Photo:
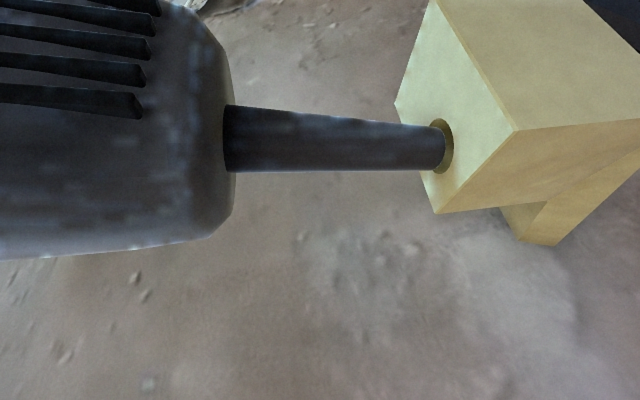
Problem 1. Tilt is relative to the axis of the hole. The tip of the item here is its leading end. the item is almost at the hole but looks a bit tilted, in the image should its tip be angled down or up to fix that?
its tip should be angled up.
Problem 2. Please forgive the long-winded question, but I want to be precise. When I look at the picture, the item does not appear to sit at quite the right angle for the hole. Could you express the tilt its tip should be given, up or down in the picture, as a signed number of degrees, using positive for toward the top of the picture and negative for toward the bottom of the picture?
+8°
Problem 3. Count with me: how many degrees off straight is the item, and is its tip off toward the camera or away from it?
5 degrees, away from the camera.
